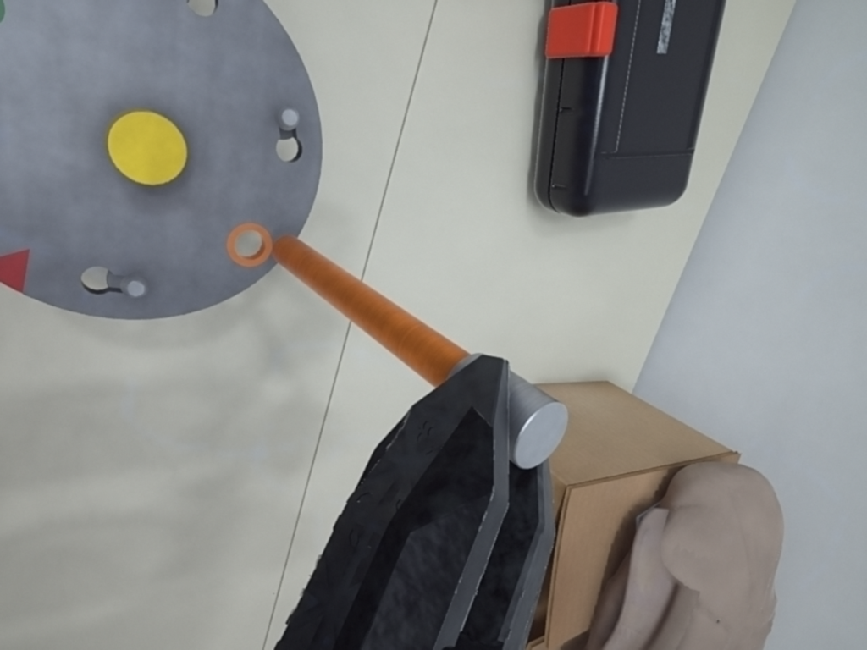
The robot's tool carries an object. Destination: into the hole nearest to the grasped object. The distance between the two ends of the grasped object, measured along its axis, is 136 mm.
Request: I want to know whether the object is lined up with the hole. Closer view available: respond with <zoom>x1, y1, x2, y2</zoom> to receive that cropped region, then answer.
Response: <zoom>230, 180, 360, 310</zoom>
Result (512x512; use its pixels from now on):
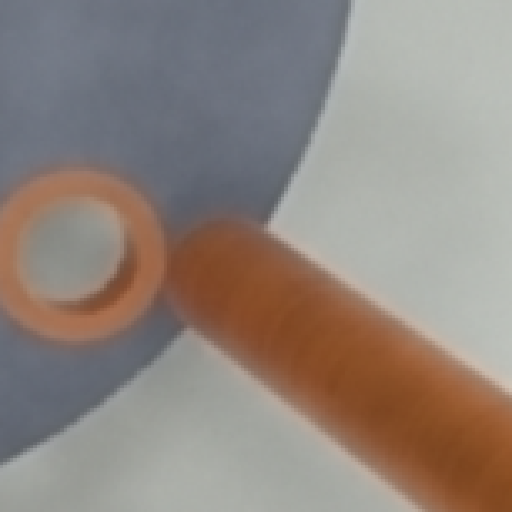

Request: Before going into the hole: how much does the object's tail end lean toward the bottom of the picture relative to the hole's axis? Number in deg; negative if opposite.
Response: 4

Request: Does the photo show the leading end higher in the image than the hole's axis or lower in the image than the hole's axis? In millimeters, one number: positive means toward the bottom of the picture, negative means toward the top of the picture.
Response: -3.0

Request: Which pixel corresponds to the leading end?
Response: [210, 265]

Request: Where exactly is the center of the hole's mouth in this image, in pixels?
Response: [78, 256]

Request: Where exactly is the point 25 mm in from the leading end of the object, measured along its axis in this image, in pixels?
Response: [321, 346]

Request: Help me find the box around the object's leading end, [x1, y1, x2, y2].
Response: [161, 216, 257, 313]

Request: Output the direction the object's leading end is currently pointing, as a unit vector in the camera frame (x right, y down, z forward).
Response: [-0.60, -0.39, 0.70]

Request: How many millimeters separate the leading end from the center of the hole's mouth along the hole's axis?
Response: 20.9 mm

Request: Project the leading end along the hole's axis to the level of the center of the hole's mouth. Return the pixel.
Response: [151, 217]
